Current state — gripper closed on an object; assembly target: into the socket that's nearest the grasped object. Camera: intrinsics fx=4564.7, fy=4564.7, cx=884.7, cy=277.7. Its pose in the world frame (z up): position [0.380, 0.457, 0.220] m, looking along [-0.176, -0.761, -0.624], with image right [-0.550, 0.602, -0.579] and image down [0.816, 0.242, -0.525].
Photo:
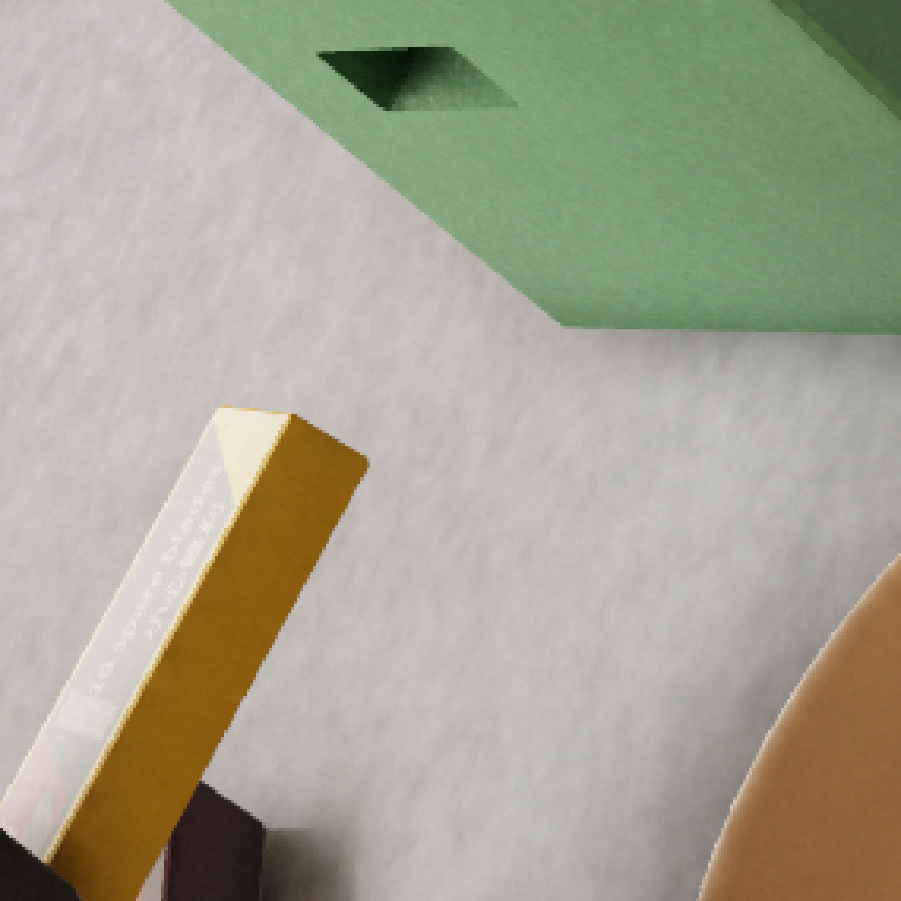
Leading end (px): (295, 430)
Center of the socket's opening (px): (417, 79)
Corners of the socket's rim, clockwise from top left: (312, 51), (451, 45), (523, 107), (384, 111)
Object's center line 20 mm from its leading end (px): (163, 674)
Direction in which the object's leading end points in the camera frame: [0.44, -0.87, 0.23]
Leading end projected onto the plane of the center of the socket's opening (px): (449, 113)
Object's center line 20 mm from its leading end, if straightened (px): (177, 673)
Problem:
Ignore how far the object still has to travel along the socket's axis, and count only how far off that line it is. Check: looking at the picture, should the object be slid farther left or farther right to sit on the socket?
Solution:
Farther left
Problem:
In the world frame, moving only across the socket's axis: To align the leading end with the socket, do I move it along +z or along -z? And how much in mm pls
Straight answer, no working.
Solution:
4.6 mm +z
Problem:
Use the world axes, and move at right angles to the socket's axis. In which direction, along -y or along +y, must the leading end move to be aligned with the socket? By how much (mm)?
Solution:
0.9 mm +y
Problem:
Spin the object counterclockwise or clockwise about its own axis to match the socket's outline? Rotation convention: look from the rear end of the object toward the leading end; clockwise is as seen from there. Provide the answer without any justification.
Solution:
Clockwise
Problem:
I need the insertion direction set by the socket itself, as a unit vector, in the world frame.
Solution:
[-0.96, -0.27, 0.00]
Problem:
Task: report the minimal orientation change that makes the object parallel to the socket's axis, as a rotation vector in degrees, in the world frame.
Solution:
[1, -3, 9]
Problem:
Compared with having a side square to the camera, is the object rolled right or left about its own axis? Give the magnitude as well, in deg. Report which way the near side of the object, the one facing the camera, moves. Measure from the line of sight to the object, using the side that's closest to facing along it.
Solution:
20° right
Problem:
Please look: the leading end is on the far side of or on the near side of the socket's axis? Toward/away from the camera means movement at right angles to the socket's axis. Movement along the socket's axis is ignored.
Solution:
Far side
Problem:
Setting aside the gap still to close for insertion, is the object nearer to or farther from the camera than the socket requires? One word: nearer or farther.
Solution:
farther
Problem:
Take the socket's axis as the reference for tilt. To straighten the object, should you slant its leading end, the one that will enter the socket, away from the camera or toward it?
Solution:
away
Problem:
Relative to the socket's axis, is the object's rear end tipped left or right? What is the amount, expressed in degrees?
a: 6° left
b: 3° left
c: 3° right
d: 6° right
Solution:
b
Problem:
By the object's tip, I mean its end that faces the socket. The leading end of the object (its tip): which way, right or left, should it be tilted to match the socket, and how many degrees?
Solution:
Left, 3°
